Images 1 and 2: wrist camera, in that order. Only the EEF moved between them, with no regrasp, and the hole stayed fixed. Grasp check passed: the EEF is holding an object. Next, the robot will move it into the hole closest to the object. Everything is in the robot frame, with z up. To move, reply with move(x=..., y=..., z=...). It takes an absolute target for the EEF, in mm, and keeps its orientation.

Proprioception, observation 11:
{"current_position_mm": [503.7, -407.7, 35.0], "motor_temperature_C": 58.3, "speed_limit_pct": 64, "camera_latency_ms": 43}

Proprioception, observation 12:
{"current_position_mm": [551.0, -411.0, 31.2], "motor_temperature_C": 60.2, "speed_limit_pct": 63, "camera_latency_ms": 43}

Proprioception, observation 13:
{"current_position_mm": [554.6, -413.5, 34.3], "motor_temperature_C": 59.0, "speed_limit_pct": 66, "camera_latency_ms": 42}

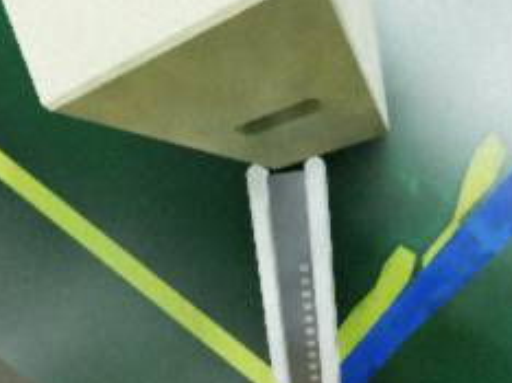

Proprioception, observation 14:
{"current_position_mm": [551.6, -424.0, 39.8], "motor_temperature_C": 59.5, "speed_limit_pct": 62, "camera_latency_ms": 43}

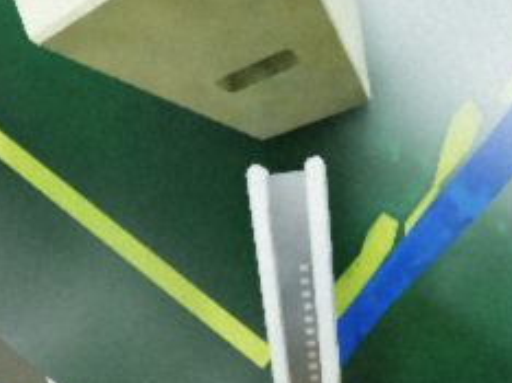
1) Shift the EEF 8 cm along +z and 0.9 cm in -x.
move(x=542.6, y=-424.0, z=119.8)
